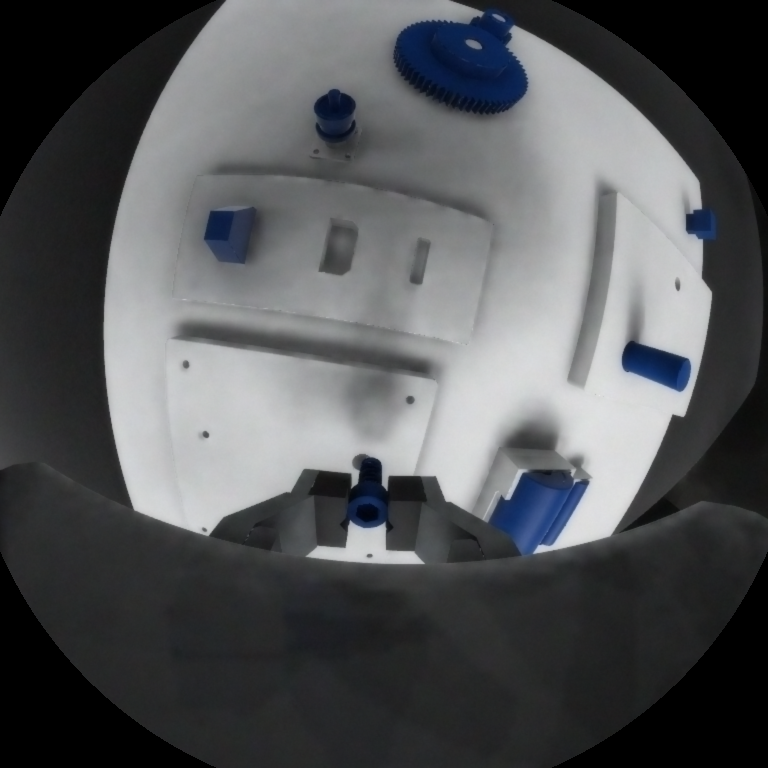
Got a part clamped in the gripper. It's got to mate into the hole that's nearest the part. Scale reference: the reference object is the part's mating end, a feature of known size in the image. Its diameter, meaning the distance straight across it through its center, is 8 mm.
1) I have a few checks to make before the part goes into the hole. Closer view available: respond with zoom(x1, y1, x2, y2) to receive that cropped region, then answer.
zoom(310, 420, 420, 530)
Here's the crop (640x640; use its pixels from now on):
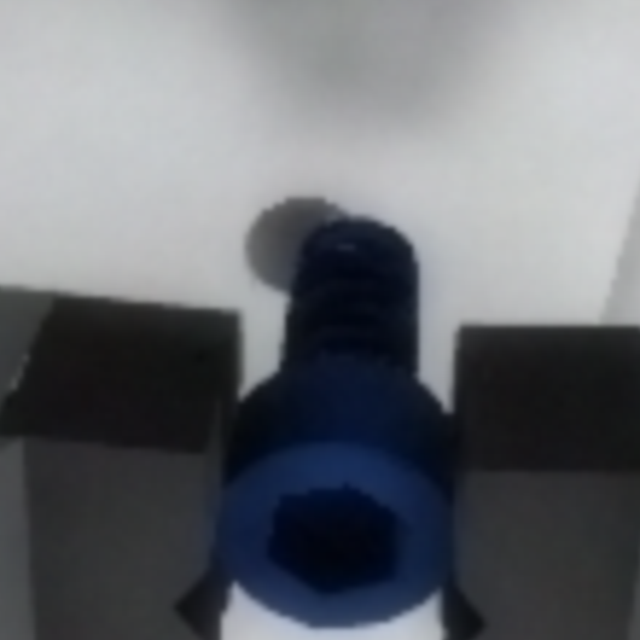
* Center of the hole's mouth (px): x=303, y=248
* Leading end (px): x=356, y=267
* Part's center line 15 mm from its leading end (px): x=346, y=395
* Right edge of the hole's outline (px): x=361, y=241
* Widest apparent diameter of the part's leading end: 125 px
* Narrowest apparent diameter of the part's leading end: 107 px
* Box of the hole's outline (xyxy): [246, 199, 360, 295]
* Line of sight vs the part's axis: 29.7 degrees
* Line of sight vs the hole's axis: 32.9 degrees
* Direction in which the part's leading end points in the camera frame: [0.00, -0.23, 0.97]
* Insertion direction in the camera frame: [-0.12, -0.30, 0.95]
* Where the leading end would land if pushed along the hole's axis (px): x=344, y=187
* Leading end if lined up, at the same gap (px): x=312, y=330
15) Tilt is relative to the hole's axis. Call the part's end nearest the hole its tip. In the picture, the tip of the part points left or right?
right
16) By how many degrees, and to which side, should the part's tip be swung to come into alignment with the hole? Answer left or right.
6.4 degrees, left
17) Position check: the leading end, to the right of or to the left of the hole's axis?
Right
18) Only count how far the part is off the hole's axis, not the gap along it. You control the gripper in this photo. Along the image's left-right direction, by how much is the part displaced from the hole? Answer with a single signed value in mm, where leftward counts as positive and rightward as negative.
-3.4 mm
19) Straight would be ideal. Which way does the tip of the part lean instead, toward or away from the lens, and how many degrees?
Away from the lens, 4.5°
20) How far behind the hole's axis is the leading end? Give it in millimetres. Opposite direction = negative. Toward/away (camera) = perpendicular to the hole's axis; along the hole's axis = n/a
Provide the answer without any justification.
-4.6
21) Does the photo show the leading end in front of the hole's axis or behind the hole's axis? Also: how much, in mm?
In front, 4.6 mm
